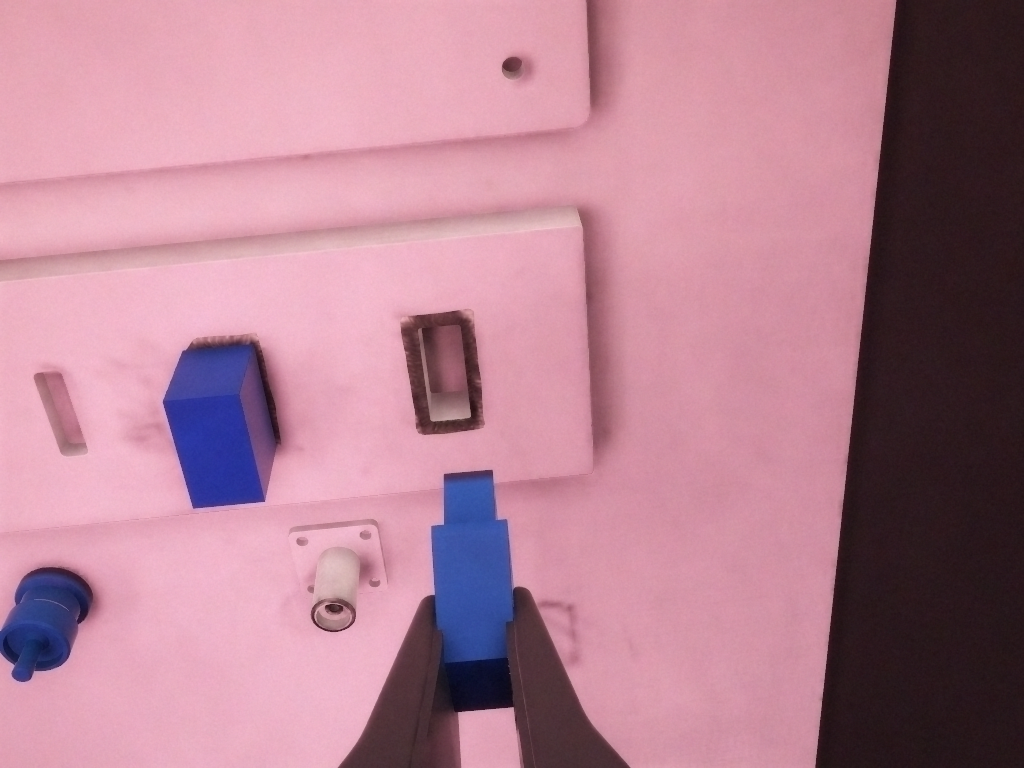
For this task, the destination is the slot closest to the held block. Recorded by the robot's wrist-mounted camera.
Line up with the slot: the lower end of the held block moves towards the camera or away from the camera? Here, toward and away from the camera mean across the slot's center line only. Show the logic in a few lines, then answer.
Leading end at [474, 520], slot at [445, 375]
Gap along the axis ≈ 43.9 mm
Pushed straight in, it lands at [465, 358]
Its miss has a component of 16.7 px towards the camera
Scale that way ≈ 5.04 px/mm
Offset = 16.7 / 5.04 = 3.3 mm
Final answer: away

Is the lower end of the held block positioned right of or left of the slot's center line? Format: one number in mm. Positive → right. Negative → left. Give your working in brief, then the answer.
Leading end at [474, 520], slot at [445, 375]
Gap along the axis ≈ 43.9 mm
Pushed straight in, it lands at [465, 358]
Its miss has a component of 21.0 px right
Scale that way ≈ 5.87 px/mm
Offset = 21.0 / 5.87 = 3.6 mm
Final answer: 3.6

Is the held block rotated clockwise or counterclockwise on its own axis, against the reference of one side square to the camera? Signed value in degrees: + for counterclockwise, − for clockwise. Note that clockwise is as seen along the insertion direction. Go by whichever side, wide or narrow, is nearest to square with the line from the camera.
3

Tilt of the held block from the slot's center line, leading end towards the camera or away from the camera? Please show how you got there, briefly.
If it were straight, the held block would be seen about 39° from end-on
It's seen about 46° from end-on
Its rear end leans 46 - 39 = 7° away from the camera, so its leading end points towards the camera
Final answer: towards

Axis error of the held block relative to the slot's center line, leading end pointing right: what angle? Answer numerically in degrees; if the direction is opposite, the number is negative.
0

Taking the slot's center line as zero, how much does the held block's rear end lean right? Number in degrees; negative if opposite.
0
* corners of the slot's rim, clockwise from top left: [416, 328], [460, 323], [472, 420], [430, 424]
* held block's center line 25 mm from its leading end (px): [480, 674]
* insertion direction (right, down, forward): [-0.06, -0.52, 0.85]
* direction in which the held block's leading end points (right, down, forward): [-0.06, -0.63, 0.78]
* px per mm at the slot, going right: 5.8
